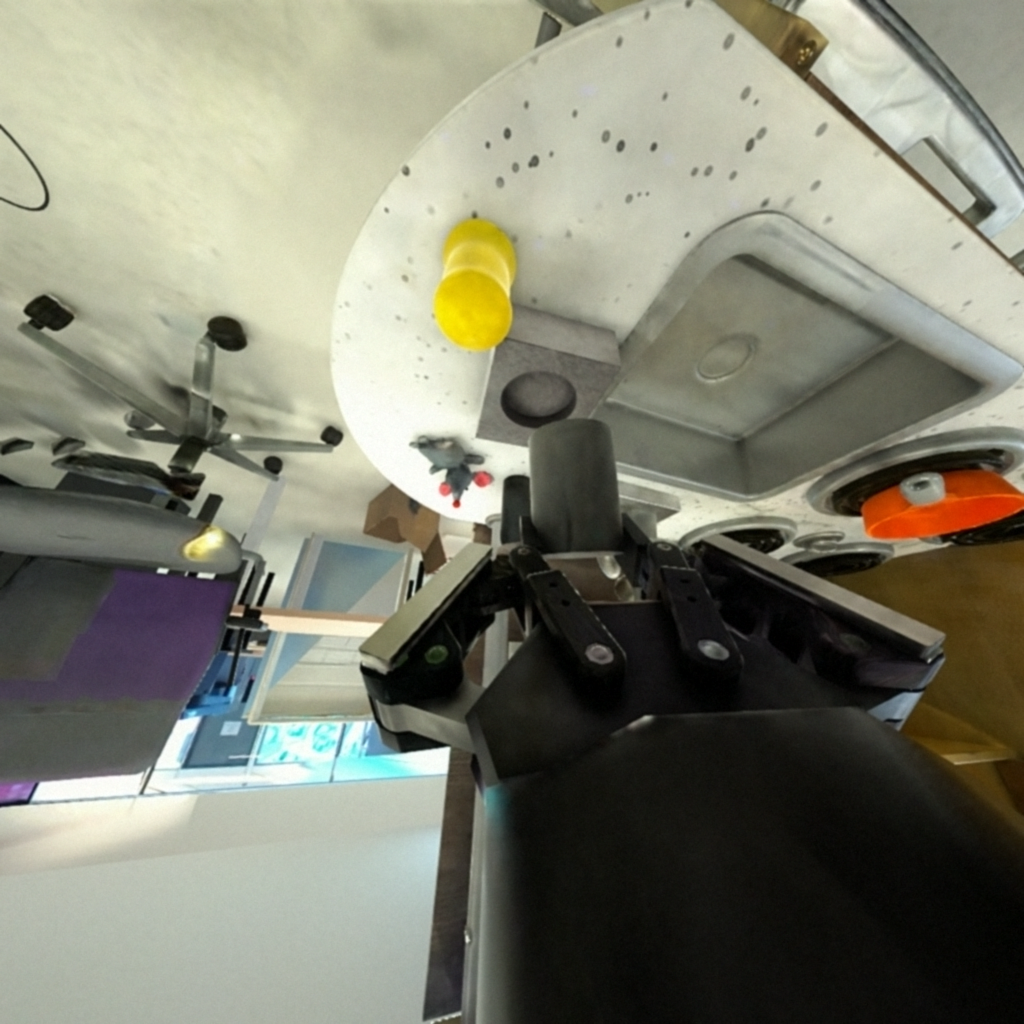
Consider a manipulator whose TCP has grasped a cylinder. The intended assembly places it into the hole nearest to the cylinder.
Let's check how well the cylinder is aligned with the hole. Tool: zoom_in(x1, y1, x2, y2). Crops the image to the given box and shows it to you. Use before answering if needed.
zoom_in(400, 280, 770, 650)
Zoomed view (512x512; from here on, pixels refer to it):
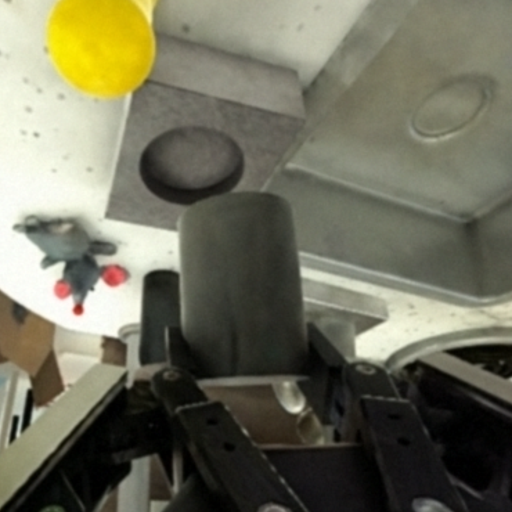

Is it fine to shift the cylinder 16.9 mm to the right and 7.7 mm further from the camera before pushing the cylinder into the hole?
No. That move goes the wrong way. Tilt the cylinder's tail end 15° nearer to the camera, pivoting on its leading end. Move the cylinder 16.9 mm to the left and 7.7 mm further from the camera. Then push it straight in.
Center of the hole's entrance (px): [191, 169]
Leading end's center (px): [234, 218]
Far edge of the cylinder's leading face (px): [232, 240]
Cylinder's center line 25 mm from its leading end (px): [239, 281]
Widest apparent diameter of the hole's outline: 106 px
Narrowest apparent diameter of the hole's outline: 79 px
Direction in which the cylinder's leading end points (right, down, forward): [-0.03, -0.98, 0.21]
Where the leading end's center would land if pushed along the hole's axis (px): [230, 152]
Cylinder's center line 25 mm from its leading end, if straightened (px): [237, 274]
